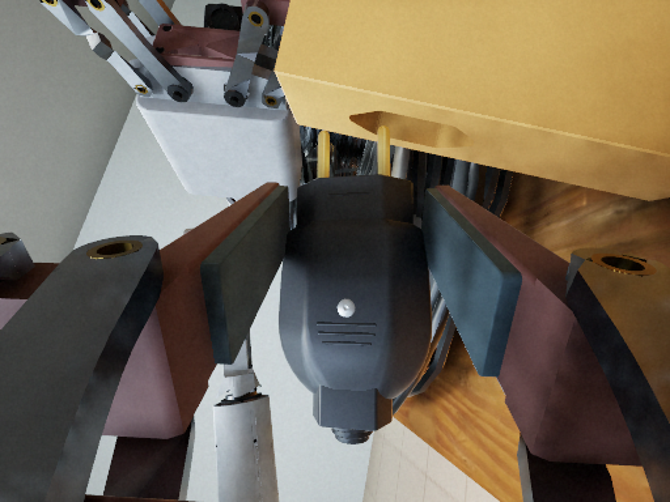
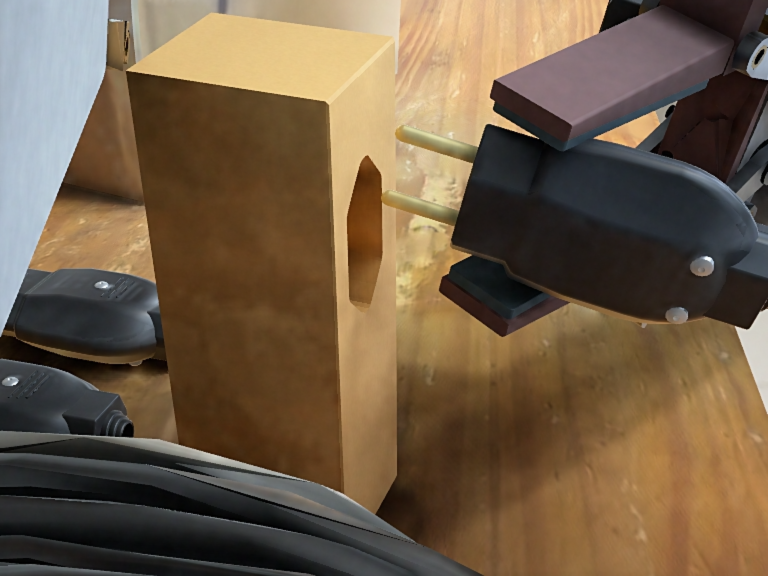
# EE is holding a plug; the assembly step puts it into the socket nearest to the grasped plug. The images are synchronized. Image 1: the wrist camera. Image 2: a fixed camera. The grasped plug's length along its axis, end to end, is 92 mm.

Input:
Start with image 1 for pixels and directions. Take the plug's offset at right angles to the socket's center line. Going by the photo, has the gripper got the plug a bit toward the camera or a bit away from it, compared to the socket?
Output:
A bit toward the camera, 4 mm.
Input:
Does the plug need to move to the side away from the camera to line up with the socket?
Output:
Yes
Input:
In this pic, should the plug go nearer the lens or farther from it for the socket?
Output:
Farther
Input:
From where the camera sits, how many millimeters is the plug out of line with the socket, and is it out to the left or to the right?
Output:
18 mm, to the left
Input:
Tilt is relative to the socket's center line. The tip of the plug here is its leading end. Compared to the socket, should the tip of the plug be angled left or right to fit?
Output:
Right.
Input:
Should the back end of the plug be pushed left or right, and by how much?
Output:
Left, 13°
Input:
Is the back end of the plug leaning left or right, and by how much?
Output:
Right, 13°
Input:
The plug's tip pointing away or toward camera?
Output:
away
